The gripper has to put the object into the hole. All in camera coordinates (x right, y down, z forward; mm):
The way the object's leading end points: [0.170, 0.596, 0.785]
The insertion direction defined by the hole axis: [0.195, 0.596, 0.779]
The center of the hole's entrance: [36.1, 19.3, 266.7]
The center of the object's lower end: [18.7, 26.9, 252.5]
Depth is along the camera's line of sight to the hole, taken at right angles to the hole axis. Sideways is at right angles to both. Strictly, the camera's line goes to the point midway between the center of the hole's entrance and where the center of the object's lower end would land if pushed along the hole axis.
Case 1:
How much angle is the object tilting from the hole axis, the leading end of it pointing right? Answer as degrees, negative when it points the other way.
-1
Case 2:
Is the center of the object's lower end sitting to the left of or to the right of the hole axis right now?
Left
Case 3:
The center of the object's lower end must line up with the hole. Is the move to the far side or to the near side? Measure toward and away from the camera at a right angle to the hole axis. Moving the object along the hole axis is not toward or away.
Far side
